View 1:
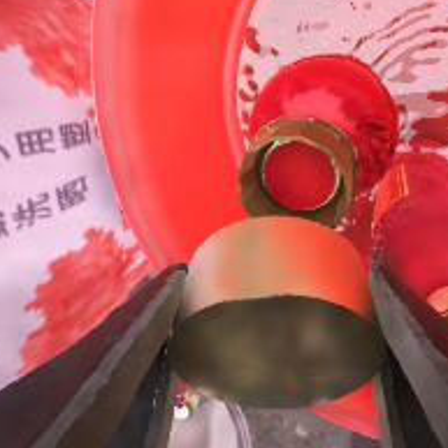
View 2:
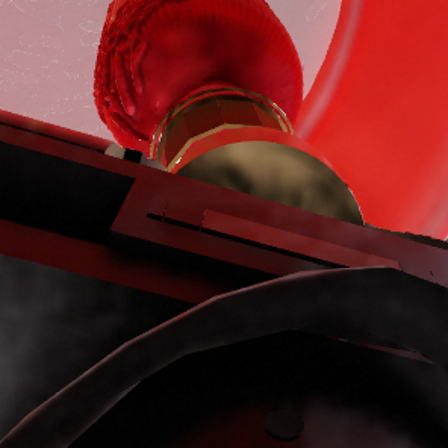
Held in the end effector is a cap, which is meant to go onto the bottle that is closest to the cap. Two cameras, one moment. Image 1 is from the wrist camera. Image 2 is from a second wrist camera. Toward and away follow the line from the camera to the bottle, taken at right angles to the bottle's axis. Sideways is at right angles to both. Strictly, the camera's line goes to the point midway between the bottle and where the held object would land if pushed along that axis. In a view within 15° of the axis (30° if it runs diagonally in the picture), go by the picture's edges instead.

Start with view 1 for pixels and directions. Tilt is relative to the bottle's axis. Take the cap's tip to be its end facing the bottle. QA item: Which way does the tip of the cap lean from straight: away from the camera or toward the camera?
The tip leans 8.6° toward the camera.

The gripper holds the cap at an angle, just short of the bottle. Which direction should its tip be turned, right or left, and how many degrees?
Right, 17.5 degrees

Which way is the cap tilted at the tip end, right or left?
Left

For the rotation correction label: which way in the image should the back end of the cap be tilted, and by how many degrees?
Left, 17.5°

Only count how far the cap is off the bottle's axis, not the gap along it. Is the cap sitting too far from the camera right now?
Yes

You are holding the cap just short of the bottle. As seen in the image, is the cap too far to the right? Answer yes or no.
Yes

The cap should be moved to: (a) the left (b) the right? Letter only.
a

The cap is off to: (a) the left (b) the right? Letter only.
b
